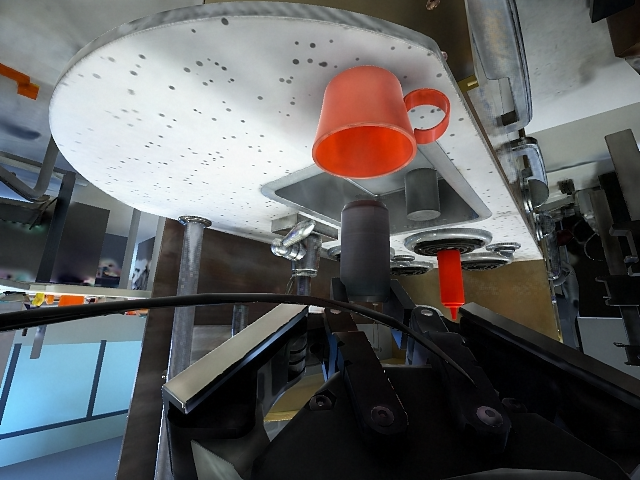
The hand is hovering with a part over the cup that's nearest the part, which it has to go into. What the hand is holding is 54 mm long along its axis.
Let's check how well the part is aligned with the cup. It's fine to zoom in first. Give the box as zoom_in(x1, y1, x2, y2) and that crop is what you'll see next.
zoom_in(210, 0, 530, 320)
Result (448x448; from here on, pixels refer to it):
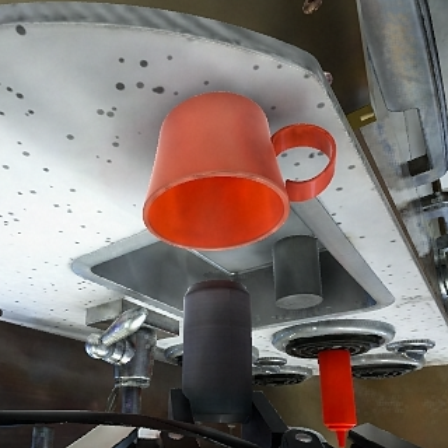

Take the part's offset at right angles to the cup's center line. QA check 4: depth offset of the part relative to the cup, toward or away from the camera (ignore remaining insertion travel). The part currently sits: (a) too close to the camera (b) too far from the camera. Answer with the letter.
b

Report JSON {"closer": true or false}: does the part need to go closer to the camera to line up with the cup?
{"closer": true}

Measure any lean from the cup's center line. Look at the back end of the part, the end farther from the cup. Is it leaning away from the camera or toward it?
Away

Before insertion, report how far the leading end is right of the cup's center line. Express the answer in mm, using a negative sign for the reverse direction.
0.5

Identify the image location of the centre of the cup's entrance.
(214, 218)

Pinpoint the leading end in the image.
(216, 289)

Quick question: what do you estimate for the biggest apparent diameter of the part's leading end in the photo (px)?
61 px

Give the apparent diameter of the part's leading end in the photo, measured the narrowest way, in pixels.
19 px

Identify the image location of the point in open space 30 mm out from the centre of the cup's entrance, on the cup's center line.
(215, 288)

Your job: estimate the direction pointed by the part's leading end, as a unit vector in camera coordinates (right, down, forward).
[0.03, -0.98, 0.20]

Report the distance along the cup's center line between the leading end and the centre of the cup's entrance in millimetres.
26.0 mm

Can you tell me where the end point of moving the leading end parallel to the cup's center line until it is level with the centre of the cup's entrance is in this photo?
(215, 232)

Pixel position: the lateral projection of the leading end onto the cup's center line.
(215, 278)
